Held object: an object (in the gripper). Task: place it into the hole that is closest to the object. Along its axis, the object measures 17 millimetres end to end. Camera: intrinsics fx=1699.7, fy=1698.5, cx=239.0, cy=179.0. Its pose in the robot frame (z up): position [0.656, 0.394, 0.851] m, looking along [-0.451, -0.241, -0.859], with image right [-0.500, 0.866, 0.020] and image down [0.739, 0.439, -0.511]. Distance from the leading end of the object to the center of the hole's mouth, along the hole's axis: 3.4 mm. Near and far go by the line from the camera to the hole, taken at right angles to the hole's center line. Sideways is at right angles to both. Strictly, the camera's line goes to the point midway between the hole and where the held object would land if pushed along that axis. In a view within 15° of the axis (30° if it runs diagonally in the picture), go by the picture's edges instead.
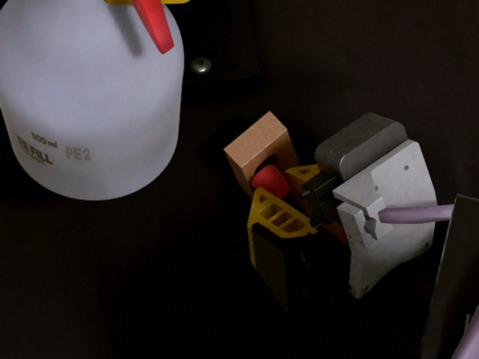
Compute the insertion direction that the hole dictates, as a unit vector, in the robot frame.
[-0.36, -0.93, 0.00]

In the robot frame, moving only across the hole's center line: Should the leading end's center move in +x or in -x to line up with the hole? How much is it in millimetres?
-x, 6 mm

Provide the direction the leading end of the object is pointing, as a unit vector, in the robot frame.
[-0.37, -0.93, 0.06]

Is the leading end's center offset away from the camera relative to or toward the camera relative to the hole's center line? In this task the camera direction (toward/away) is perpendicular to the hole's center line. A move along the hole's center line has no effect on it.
toward

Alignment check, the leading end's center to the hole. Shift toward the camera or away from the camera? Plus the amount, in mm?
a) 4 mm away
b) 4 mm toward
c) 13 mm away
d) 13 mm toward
a

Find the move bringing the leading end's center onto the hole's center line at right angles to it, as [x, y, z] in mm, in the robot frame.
[-5.8, 2.3, -1.9]
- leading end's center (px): (262, 174)
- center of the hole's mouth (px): (267, 166)
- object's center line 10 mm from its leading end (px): (273, 187)
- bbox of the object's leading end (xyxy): [251, 164, 273, 184]
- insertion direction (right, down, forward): [-0.63, -0.68, 0.39]
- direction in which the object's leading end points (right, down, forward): [-0.62, -0.71, 0.34]
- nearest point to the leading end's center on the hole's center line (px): (271, 170)
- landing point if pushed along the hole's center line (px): (258, 170)
